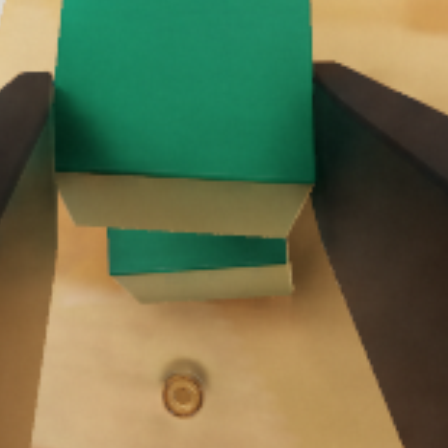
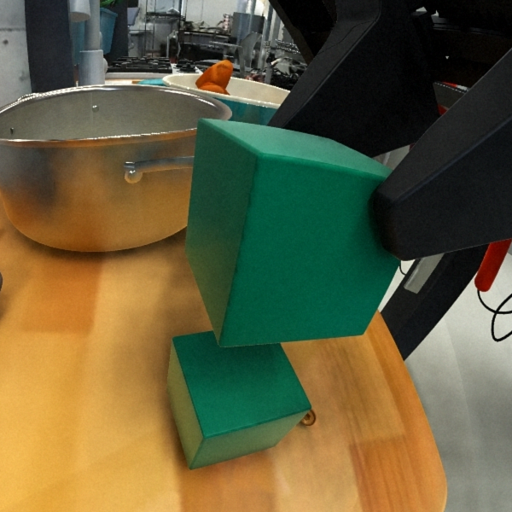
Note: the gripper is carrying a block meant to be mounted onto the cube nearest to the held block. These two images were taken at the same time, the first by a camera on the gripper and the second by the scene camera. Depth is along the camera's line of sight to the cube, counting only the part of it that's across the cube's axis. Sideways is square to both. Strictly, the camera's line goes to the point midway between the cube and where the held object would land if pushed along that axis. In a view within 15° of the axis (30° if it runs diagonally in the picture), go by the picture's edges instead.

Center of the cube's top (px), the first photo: x=189, y=182
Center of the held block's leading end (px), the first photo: x=182, y=131
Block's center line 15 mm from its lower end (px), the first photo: x=182, y=95
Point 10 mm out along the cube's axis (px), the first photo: x=181, y=164
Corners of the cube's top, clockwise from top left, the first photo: x=102, y=108, x=268, y=92, x=288, y=265, x=106, y=276
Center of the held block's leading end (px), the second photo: x=269, y=290
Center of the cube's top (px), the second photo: x=242, y=371
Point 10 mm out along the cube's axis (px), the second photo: x=252, y=348
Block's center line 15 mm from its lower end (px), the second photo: x=289, y=221
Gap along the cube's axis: 26.3 mm
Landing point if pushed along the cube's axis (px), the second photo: x=239, y=363
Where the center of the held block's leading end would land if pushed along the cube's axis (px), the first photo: x=203, y=182
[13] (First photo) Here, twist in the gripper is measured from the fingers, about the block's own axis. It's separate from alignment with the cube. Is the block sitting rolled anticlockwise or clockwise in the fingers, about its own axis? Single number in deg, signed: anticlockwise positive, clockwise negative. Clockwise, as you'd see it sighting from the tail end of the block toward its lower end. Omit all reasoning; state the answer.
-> -6.6
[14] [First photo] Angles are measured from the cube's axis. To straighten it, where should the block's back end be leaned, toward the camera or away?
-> It should be leaned away from the camera.
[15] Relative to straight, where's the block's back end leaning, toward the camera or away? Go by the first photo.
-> It's leaning toward the camera.
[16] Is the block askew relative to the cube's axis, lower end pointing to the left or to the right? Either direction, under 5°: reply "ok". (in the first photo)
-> Left
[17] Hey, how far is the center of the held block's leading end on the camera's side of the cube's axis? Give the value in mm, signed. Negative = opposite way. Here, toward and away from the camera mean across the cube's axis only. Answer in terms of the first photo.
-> 1.0
